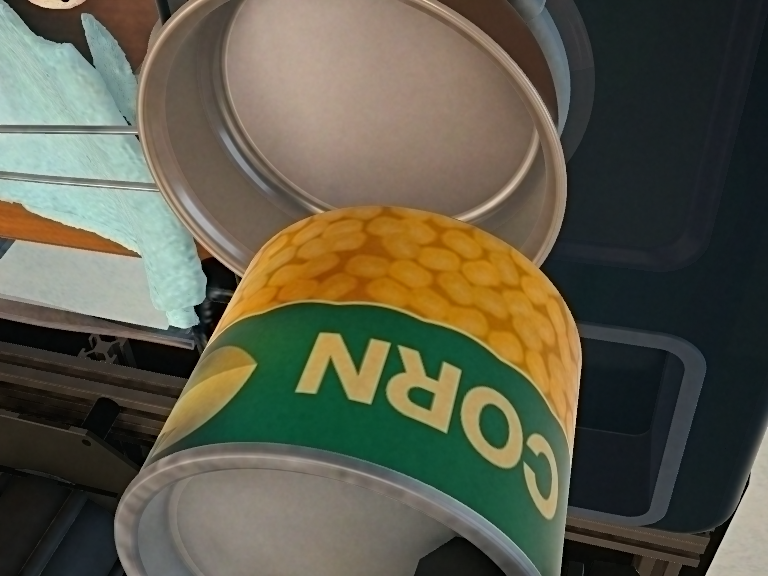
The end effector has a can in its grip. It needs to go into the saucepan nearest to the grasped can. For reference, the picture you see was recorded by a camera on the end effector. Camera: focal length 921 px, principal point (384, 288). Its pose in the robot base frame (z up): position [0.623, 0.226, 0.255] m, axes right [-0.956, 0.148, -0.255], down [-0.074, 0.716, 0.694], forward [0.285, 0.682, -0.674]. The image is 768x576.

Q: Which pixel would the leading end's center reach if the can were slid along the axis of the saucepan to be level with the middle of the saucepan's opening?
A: (448, 211)

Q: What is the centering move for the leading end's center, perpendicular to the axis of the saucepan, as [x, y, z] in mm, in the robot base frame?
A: [22.8, -8.0, 0.0]

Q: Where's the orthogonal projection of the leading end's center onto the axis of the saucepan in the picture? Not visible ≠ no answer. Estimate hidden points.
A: (285, 305)

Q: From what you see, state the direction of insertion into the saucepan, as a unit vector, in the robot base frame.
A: [0.00, 0.00, -1.00]

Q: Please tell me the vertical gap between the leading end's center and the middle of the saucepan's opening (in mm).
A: 40

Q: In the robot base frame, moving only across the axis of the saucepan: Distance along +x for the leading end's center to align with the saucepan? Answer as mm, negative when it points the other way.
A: 23

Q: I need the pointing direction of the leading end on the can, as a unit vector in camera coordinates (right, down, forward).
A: [0.23, -0.65, 0.73]

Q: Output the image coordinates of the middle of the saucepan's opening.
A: (344, 177)

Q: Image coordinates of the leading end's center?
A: (405, 344)

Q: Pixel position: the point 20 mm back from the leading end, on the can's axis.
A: (381, 423)

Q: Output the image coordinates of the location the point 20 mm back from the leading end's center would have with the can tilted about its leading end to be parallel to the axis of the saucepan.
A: (378, 427)

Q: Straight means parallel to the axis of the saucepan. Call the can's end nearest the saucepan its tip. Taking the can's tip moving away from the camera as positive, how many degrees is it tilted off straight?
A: 4°

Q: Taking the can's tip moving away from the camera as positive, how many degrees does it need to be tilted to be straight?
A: -4°
